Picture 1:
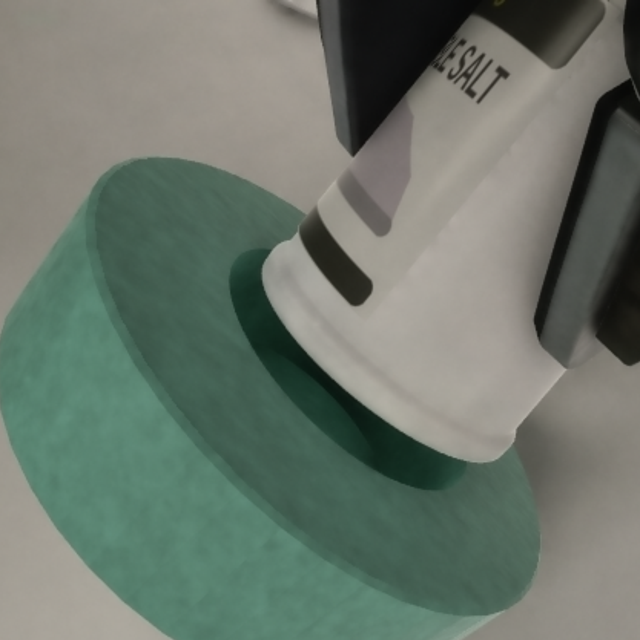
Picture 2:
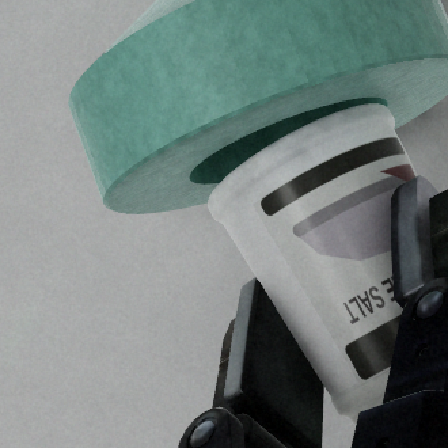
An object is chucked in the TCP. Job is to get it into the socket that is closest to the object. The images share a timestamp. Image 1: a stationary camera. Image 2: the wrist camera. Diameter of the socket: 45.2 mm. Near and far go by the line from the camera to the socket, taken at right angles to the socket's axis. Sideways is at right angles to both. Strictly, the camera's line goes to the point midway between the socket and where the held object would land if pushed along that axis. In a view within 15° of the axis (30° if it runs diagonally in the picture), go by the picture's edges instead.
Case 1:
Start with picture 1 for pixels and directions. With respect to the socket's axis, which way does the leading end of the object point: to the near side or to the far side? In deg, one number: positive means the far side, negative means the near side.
-5
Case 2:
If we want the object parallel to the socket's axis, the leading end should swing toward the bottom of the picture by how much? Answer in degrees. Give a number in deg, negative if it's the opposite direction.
-6
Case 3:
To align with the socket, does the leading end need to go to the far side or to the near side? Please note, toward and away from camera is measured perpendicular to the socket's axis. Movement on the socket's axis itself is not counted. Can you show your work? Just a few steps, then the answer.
Picture 1: leading end at (385, 360), socket at (360, 364)
Picture 2: leading end at (296, 154), socket at (289, 142)
Let g be the gap along the axis, d the offset away from picture 1's camera, and s the offset downward in picture 1
s ≈ 2.1 mm
In picture 1 it looks 3.1 mm out along the axis: 0.92 g + 0.39 d = 3.1
In picture 2 it looks 0.4 mm across the axis (right is positive): 0.75 d - 0.66 s = 0.4
Solving: g = 2.4 mm, d = 2.4 mm
=> near side
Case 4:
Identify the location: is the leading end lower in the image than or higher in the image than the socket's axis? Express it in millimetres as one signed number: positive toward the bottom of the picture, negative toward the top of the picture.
2.1
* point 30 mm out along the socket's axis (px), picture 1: (514, 217)
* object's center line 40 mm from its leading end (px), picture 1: (578, 136)
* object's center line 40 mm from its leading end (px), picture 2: (387, 319)
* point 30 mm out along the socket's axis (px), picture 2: (341, 274)
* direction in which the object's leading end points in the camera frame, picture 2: [-0.48, -0.87, 0.14]
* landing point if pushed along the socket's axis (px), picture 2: (292, 144)
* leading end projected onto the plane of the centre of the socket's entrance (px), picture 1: (375, 370)
